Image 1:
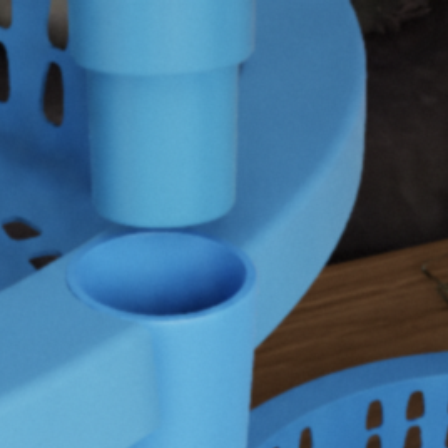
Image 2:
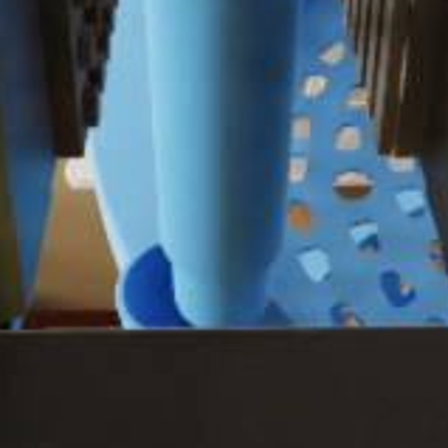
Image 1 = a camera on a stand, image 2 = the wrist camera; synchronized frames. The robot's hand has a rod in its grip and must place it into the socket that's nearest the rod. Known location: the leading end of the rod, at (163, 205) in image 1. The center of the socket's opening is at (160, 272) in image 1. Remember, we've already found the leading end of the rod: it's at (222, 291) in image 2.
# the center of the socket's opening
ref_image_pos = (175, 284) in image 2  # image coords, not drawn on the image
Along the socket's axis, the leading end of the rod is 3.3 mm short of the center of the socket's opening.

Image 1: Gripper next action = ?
Tilt the rod's back end 8° nearer to the camera, pivoting on its leading end. Shift the rod 10.4 mm nearer to the camera. Then push it straight in.
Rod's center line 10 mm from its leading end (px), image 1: (162, 123)
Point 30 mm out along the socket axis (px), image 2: (145, 177)
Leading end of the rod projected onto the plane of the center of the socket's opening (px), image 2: (224, 301)
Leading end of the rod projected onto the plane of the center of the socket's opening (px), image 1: (163, 230)
